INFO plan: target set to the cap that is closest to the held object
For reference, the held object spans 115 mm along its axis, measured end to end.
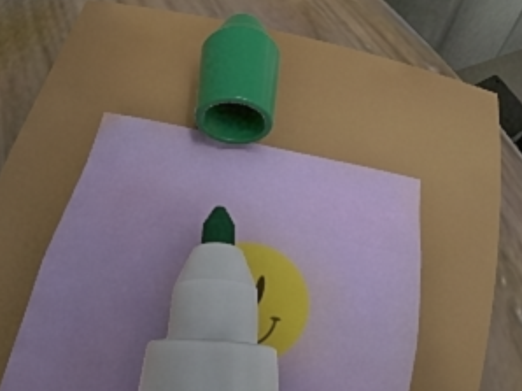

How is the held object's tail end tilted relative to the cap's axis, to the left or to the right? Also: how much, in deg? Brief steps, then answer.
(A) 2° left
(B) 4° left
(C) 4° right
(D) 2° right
Leading end at x=219, y=207
20 mm back along its center line: x=212, y=340
If it were straight, that would be at x=202, y=340
The difference has a component of 10.1 px to the right
At about 7.51 px/mm, that's 10.1 / 7.51 = 1.3 mm
Its tail end leans asin(1.3 / 20) = 4° that way, so its leading end points to the left
Answer: C
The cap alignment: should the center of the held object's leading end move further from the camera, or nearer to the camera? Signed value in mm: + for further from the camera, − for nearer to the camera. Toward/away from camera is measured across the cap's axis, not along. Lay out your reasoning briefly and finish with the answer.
Leading end at x=219, y=207, cap at x=233, y=123
Gap along the axis ≈ 22.5 mm
Pushed straight in, it lands at x=233, y=93
Its miss has a component of 29.6 px nearer to the camera
Scale that way ≈ 3.26 px/mm
Offset = 29.6 / 3.26 = 9.1 mm
Answer: 9.1
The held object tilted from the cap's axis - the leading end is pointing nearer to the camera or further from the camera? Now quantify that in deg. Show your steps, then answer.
If it were straight, the held object would be seen about 66° from end-on
It's seen about 63° from end-on
Its tail end leans 66 - 63 = 3° nearer to the camera, so its leading end points further from the camera
Answer: further, 3°
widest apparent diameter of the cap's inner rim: 62 px
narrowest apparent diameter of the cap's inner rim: 37 px
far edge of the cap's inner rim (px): x=231, y=140
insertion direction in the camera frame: [0.14, -0.85, 0.51]
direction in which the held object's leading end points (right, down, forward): [0.07, -0.83, 0.56]
